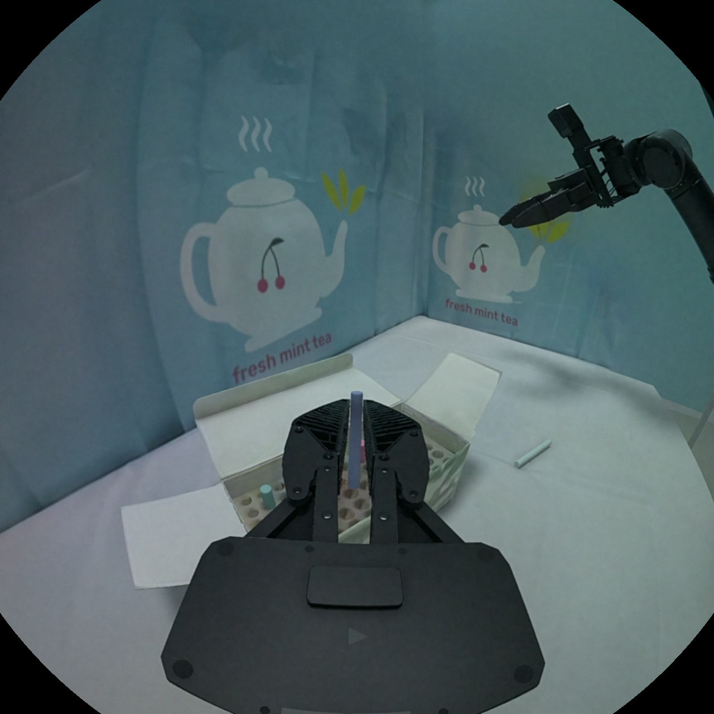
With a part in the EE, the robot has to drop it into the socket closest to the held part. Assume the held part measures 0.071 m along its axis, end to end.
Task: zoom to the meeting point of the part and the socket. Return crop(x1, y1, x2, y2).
crop(300, 420, 400, 520)
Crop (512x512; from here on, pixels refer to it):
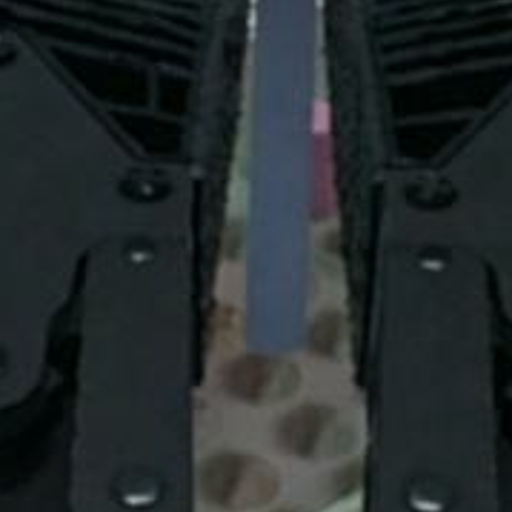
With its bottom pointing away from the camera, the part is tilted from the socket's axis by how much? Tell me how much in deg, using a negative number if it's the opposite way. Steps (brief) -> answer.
Bottom at (274, 339)
50 mm back along its center line: (286, 11)
If it were straight, that would be at (280, 71)
The difference has a component of 73.2 px further from the camera
At about 5.0 px/mm, that's 73.2 / 5.0 = 14.6 mm
Its top leans asin(14.6 / 50) = 17° that way, so its bottom points nearer to the camera
Answer: -17
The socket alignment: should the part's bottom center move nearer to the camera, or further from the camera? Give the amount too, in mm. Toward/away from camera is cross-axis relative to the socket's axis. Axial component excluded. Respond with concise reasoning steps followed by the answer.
Bottom at (274, 339), socket at (271, 379)
Gap along the axis ≈ 4.5 mm
Pushed straight in, it lands at (273, 358)
Its miss has a component of 20.4 px further from the camera
Scale that way ≈ 5.34 px/mm
Offset = 20.4 / 5.34 = 3.8 mm
Answer: 3.8 mm nearer
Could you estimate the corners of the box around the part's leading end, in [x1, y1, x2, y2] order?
[243, 323, 304, 355]
